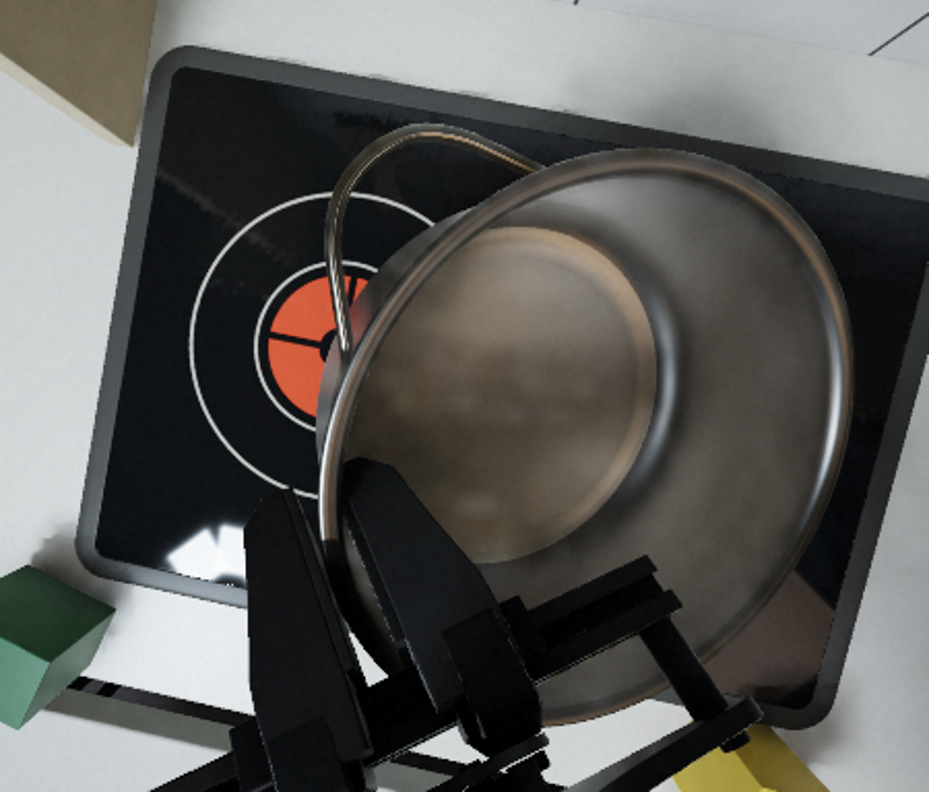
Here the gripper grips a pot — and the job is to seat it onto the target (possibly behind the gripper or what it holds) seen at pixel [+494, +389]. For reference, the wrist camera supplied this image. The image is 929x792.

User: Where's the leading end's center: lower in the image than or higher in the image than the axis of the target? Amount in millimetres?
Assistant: Lower, 3 mm

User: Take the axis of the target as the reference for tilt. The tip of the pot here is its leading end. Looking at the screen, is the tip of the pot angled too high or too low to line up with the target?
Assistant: Too high

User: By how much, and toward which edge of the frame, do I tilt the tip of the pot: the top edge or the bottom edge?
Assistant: 12° toward the bottom edge

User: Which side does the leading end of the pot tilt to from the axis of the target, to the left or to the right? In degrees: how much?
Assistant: Left, 19°

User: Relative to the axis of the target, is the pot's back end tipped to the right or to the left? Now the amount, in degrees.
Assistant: Right, 19°

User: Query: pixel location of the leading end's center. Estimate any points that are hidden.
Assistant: [505, 405]

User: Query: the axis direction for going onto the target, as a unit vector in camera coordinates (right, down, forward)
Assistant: [0.05, -0.06, 1.00]

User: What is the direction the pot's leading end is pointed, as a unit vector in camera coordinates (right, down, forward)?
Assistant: [-0.28, -0.26, 0.93]

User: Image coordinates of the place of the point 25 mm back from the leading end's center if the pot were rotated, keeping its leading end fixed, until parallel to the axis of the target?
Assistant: [520, 414]

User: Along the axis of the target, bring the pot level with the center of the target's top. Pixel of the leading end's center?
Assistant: [492, 397]
